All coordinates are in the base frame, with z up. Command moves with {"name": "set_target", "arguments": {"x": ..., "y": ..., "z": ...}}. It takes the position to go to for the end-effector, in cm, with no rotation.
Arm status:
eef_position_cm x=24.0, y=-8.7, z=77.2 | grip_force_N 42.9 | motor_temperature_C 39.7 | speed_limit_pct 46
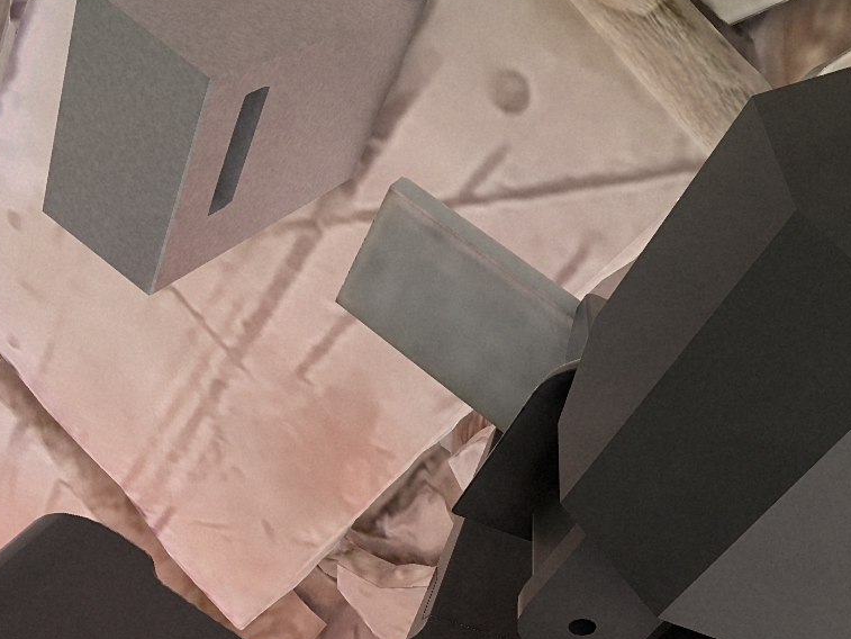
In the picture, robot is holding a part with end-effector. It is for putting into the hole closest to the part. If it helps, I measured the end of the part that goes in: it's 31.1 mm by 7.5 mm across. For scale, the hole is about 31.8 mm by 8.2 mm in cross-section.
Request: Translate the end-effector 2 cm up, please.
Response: {"name": "set_target", "arguments": {"x": 24.0, "y": -8.7, "z": 79.2}}
